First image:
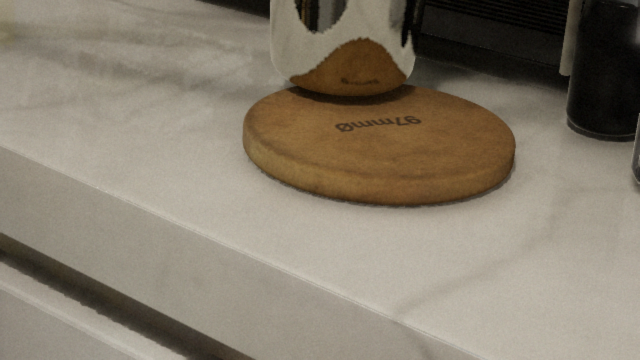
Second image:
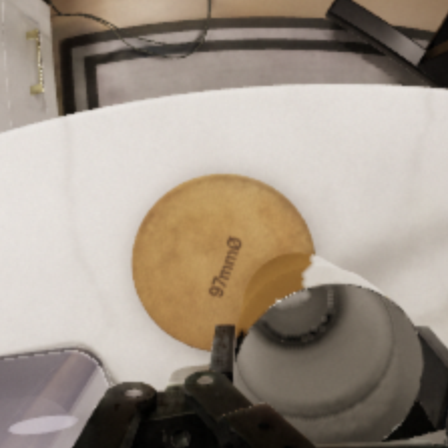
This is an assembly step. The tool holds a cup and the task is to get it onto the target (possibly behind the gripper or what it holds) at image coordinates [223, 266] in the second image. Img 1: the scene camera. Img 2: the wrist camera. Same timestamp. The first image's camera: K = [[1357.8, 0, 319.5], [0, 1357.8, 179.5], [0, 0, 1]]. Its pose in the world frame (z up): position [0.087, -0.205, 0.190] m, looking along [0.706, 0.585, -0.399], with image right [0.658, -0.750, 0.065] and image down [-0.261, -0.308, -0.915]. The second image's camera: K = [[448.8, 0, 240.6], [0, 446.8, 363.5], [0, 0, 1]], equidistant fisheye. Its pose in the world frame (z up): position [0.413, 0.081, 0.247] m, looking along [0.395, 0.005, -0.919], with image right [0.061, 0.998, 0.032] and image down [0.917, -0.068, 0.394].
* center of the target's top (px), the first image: [379, 124]
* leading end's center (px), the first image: [340, 77]
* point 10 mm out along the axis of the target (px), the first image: [382, 99]
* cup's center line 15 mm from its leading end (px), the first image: [343, 41]
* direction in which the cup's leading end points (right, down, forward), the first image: [-0.08, 0.91, 0.40]
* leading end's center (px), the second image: [294, 300]
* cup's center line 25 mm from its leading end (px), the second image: [301, 314]
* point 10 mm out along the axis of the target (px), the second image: [223, 270]
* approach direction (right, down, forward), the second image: [-0.03, -0.39, 0.92]
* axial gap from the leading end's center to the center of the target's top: 3.4 mm
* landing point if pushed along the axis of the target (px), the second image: [293, 299]
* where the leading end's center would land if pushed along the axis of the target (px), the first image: [339, 85]
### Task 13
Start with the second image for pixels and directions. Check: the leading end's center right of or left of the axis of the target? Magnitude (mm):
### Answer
38.0 mm right
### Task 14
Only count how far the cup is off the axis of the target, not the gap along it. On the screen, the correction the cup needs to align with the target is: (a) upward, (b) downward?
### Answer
(a) upward
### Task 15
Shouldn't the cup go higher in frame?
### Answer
Yes
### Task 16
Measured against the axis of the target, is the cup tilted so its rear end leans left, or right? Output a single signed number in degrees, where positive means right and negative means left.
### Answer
-1
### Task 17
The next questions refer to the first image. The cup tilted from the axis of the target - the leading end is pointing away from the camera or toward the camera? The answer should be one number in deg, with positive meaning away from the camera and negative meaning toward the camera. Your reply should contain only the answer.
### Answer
0
